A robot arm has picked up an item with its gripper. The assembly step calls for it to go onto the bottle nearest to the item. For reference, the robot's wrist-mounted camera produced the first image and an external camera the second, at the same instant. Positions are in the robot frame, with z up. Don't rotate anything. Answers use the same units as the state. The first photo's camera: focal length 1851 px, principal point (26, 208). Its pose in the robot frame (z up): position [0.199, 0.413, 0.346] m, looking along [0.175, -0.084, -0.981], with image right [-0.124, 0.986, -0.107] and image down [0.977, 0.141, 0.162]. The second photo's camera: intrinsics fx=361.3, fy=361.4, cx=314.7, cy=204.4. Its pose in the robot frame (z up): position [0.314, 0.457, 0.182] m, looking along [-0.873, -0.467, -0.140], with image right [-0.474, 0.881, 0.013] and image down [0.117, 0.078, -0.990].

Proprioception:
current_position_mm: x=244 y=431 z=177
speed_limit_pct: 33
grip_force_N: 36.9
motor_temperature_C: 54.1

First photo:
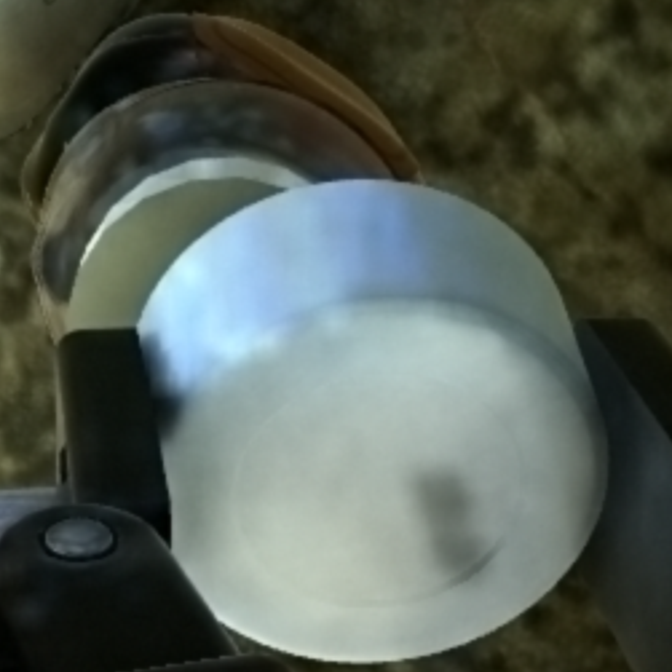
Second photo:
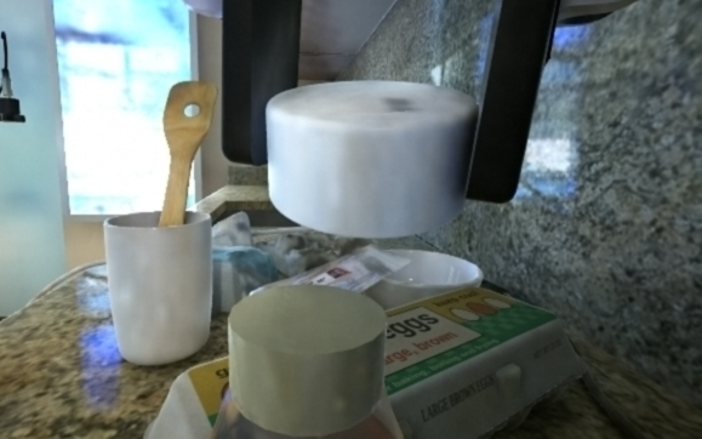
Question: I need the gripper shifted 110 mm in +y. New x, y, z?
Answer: x=244 y=541 z=177
